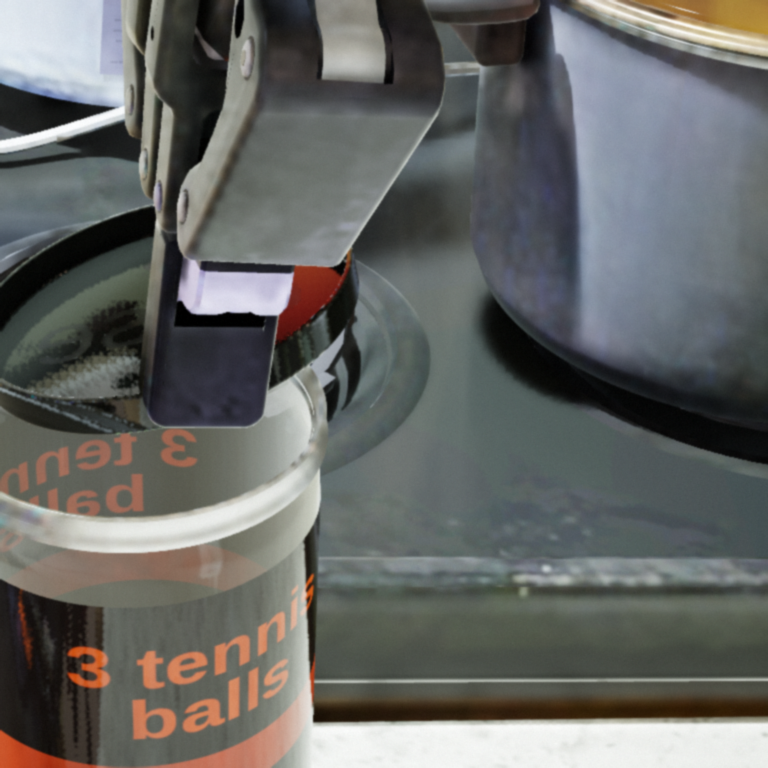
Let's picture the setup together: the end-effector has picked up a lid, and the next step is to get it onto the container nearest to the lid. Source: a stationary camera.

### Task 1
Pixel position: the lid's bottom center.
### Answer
(171, 323)
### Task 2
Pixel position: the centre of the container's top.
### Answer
(132, 404)
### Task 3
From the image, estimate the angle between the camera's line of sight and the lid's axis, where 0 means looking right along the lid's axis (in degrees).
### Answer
61
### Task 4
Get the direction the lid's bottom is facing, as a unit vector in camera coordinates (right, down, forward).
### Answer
[0.20, 0.82, 0.53]
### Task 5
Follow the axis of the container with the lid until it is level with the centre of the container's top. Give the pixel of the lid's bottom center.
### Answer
(172, 361)
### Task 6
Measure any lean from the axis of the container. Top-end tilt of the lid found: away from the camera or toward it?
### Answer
The top end is tilted 2° away from the camera.
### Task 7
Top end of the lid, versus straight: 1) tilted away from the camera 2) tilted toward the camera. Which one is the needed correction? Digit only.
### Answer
2
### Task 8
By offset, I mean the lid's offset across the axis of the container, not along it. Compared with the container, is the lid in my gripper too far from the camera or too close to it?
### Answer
It's too far from the camera.
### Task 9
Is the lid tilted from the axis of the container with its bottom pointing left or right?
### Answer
right
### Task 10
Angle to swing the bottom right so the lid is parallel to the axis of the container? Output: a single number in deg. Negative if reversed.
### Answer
-14
